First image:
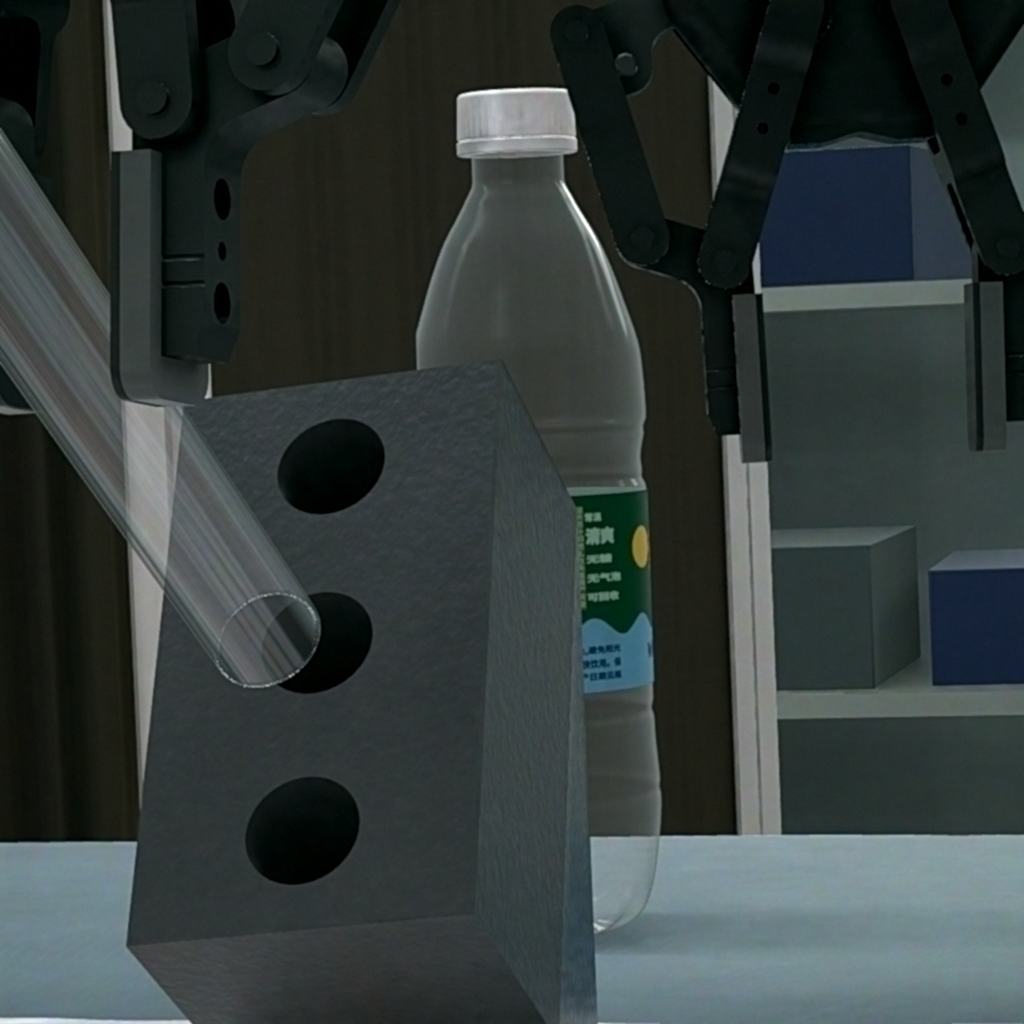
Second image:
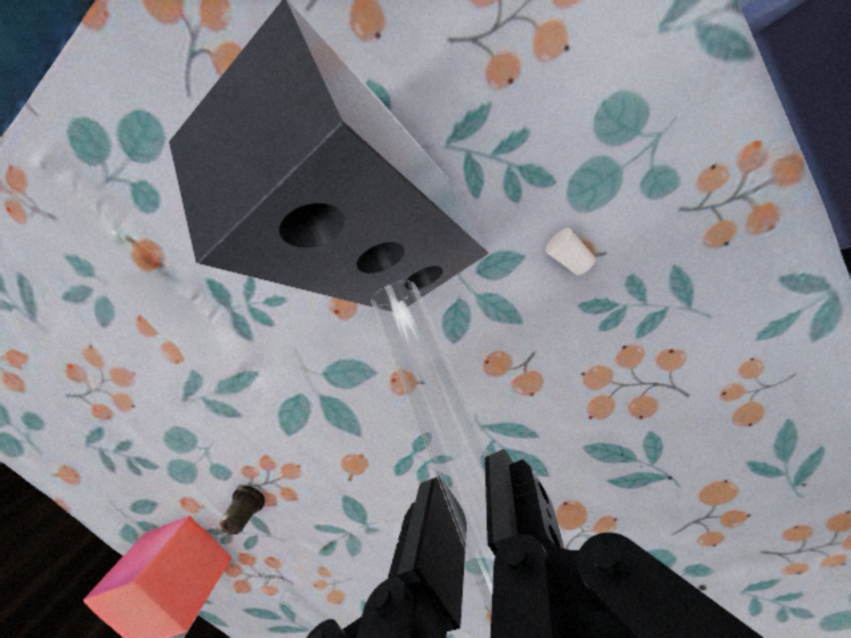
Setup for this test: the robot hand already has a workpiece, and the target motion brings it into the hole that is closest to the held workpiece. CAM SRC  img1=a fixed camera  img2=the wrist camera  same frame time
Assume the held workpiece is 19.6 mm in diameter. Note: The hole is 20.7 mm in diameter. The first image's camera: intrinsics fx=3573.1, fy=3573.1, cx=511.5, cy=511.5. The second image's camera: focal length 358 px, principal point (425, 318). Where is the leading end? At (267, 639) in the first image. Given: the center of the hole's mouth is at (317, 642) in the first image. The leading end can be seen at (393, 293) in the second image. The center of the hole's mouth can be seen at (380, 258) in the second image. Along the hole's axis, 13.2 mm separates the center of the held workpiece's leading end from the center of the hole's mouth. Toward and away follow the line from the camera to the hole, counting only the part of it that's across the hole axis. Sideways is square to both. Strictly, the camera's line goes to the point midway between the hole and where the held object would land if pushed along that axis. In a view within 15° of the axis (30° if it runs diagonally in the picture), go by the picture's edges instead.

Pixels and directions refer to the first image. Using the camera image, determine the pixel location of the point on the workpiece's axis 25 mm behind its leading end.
(215, 563)
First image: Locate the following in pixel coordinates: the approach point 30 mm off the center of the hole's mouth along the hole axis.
(260, 554)
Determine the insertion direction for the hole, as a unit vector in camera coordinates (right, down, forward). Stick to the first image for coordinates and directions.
[0.28, 0.53, 0.80]
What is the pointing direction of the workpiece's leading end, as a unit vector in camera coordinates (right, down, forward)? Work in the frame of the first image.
[0.29, 0.54, 0.79]
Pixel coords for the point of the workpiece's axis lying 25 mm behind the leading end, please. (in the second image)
(415, 347)
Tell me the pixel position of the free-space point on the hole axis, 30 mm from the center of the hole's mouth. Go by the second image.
(408, 321)
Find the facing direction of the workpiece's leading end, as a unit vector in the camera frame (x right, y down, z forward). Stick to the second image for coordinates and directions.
[-0.37, -0.87, 0.33]
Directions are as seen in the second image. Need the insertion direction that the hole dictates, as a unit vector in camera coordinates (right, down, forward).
[-0.39, -0.86, 0.33]
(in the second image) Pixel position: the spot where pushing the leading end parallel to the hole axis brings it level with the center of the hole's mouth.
(382, 267)
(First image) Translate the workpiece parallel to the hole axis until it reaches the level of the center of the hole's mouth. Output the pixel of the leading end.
(292, 676)
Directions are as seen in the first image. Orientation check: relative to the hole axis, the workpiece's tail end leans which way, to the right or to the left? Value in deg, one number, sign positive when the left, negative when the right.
0
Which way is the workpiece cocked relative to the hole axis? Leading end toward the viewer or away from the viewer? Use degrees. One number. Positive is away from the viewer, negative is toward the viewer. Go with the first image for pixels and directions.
-1
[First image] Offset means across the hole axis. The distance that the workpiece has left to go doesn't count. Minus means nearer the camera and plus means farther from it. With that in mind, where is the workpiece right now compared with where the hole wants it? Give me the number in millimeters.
-3.3 mm
